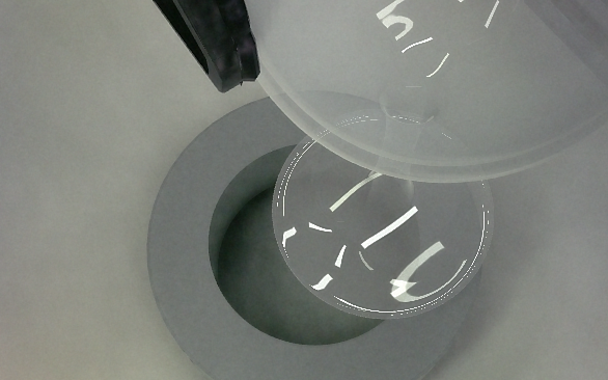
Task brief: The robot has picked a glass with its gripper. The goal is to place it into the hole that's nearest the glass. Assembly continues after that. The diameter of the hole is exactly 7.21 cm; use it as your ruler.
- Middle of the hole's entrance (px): (313, 239)
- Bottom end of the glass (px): (381, 212)
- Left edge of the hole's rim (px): (210, 223)
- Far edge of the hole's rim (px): (329, 144)
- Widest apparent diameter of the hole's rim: 212 px
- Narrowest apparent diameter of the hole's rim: 201 px
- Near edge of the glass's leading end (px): (367, 318)
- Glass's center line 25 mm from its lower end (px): (388, 185)
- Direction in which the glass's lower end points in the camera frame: [0.04, 0.33, 0.94]
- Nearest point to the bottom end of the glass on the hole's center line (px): (314, 225)
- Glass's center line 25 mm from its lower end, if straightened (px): (389, 184)
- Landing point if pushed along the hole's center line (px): (377, 228)

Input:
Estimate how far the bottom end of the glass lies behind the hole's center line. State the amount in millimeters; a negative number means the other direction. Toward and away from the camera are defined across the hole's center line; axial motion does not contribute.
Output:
7.6

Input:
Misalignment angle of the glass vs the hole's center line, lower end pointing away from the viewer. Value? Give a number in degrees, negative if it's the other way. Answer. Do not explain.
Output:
0

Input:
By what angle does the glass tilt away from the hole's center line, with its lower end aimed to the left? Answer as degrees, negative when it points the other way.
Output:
0

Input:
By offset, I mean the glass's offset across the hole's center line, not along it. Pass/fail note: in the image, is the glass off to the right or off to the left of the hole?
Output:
Off to the right

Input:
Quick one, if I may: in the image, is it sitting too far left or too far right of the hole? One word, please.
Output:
right
